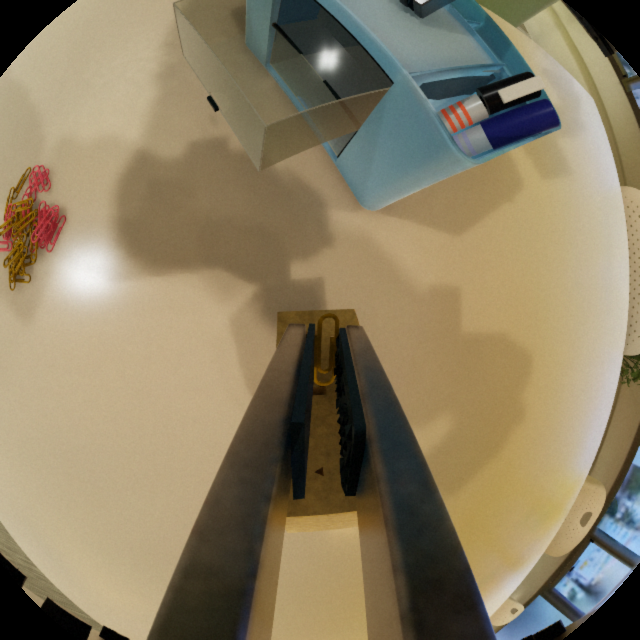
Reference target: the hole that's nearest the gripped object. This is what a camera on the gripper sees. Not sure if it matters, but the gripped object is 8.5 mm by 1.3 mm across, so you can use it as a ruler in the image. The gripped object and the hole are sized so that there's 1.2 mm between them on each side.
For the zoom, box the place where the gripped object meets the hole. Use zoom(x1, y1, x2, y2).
zoom(290, 320, 390, 420)
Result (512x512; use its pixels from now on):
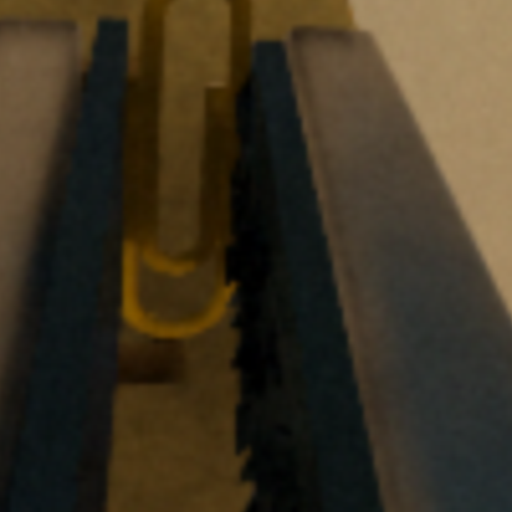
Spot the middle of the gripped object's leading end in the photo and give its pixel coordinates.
(173, 336)
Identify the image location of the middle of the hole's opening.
(112, 365)
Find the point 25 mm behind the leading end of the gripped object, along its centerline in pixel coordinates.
(186, 31)
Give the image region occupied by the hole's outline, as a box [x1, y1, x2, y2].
[37, 341, 187, 389]
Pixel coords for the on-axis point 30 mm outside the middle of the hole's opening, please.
(116, 57)
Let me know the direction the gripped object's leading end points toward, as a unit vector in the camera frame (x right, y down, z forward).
[-0.02, 0.88, 0.47]
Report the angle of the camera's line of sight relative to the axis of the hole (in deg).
36°
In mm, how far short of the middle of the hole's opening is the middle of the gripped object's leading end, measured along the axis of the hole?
2.8 mm
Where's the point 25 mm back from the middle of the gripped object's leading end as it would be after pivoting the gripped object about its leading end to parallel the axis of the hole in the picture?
(190, 79)
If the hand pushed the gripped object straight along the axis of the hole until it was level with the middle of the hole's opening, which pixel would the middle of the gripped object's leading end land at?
(172, 358)
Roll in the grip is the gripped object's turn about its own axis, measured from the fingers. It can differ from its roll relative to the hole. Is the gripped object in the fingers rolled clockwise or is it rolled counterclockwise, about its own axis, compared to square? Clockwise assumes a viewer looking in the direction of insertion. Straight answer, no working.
counterclockwise
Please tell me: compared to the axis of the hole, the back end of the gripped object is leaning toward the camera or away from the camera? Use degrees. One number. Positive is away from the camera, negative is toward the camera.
11
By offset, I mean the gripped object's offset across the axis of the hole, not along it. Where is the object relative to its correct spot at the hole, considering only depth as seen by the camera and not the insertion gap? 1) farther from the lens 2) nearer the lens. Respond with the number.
1
